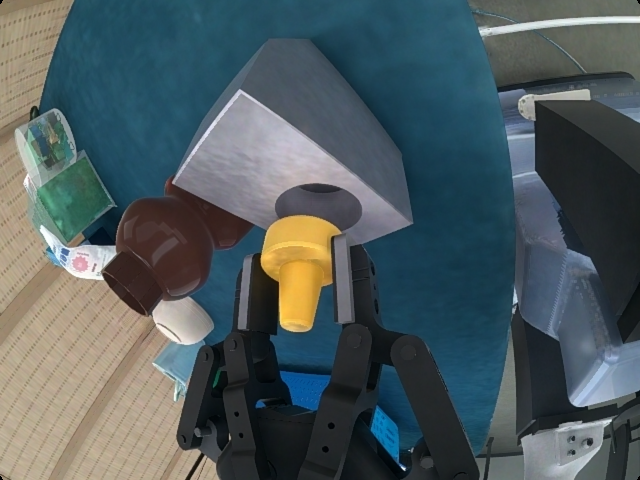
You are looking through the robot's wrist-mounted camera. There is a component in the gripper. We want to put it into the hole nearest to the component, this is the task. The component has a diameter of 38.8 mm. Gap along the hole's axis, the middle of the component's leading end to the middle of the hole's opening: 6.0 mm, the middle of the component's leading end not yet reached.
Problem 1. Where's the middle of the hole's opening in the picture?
(318, 212)

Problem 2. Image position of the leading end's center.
(305, 240)

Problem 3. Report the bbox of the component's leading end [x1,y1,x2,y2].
[266, 213, 344, 261]

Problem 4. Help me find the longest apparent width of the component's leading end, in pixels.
78 px

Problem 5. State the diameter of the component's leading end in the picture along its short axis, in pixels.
47 px

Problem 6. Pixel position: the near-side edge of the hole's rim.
(321, 183)

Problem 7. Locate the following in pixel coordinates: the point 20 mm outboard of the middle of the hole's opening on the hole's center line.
(316, 251)

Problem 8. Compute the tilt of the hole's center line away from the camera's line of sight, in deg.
55.2°

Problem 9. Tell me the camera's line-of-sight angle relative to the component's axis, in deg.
53.6°

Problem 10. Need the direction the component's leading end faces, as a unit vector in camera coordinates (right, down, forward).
[0.06, -0.80, 0.60]

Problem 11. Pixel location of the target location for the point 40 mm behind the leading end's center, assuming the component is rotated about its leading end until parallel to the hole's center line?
(298, 320)

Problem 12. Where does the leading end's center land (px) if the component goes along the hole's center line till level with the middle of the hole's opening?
(306, 229)

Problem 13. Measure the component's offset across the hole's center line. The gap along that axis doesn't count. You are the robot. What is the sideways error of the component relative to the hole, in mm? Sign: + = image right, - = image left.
-5.3 mm

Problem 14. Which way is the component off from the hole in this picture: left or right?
left

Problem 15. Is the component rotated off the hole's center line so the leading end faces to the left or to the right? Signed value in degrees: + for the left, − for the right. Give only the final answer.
-1.2

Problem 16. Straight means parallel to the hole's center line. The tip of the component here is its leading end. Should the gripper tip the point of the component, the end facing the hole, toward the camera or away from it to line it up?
Toward the camera

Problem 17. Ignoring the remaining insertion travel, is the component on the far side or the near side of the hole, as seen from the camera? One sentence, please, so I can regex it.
It is on the far side.

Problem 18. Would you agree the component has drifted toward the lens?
No
